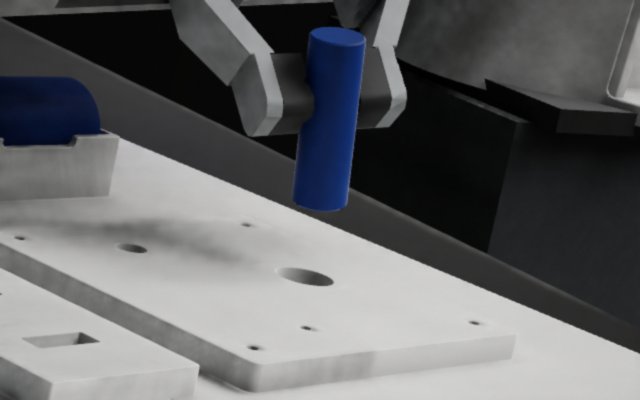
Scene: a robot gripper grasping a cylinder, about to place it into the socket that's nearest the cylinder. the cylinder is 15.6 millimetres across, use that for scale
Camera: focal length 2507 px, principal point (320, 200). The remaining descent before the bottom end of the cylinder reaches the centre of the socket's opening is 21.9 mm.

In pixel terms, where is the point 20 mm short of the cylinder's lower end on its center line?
(326, 134)
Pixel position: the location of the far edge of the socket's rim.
(306, 269)
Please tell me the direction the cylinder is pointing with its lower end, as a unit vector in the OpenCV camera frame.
[-0.10, 0.93, 0.36]
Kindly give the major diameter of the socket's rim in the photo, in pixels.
59
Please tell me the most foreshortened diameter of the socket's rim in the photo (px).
15
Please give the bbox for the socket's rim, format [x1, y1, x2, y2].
[275, 266, 333, 285]
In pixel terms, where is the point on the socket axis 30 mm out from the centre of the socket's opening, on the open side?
(325, 174)
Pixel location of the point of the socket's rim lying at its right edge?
(333, 282)
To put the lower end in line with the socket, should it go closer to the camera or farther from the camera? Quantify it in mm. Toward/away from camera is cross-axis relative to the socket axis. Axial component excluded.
0 mm
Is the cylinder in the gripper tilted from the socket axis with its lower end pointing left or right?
right
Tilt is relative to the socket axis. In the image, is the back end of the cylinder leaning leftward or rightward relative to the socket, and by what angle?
Leftward, 5.1°
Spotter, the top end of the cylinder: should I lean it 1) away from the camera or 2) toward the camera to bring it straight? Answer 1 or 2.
1
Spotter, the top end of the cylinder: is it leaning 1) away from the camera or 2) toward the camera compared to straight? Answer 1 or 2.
2
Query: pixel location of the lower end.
(319, 201)
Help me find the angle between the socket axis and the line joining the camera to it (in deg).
75.6
